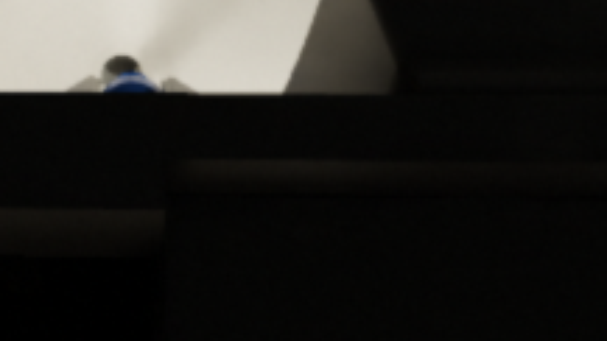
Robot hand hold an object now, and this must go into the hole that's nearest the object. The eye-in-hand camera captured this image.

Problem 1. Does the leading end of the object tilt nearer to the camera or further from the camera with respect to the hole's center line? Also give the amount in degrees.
Unclear from this view: somewhere between 18° nearer and 40° further. A closer look or another angle would help.
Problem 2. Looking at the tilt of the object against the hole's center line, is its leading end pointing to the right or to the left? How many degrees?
Unclear from this view: probably between 16° left and 42° right. A closer look or another angle would help.
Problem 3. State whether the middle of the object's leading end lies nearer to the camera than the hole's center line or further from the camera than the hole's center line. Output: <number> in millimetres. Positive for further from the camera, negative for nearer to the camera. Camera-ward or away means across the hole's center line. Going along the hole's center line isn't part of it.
0.8
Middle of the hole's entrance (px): (121, 75)
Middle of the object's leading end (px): (131, 90)
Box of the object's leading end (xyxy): [112, 70, 151, 109]
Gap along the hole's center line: 8.5 mm
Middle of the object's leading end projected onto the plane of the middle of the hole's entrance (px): (130, 78)
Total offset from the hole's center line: 2.1 mm
